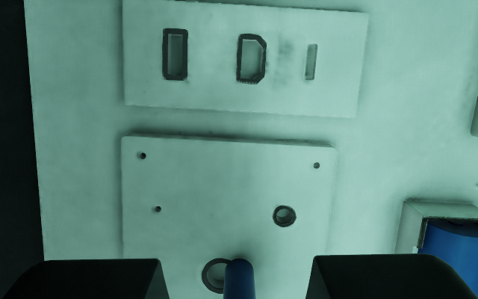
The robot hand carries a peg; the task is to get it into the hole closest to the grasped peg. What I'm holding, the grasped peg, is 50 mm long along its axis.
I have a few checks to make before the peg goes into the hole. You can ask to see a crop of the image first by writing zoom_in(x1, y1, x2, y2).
zoom_in(180, 199, 280, 299)
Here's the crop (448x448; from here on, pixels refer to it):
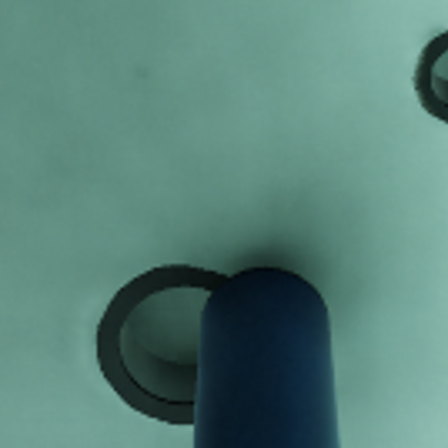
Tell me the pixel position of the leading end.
(265, 323)
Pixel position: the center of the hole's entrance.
(185, 346)
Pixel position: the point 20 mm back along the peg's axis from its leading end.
(266, 424)
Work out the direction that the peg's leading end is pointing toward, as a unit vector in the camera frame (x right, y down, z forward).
[-0.01, -0.20, 0.98]
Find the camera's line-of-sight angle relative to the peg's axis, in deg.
32°
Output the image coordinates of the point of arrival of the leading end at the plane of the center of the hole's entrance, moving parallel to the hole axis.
(265, 315)
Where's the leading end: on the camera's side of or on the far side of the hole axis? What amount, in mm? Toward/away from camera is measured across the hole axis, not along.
camera's side, 5 mm
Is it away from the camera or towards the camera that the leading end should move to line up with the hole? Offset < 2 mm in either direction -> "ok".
away
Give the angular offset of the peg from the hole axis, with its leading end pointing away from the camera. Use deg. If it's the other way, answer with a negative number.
1
